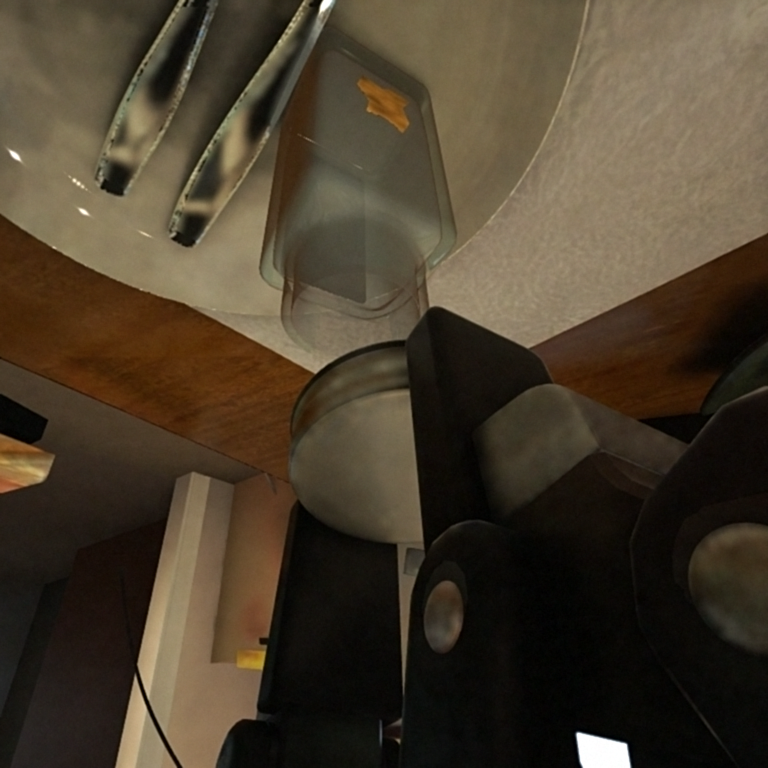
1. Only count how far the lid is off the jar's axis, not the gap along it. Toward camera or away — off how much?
8.7 mm toward the camera.

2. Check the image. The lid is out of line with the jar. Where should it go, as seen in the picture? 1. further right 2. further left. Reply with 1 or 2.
2

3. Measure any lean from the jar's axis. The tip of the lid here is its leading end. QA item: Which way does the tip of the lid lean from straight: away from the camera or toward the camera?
The tip leans 18° away from the camera.
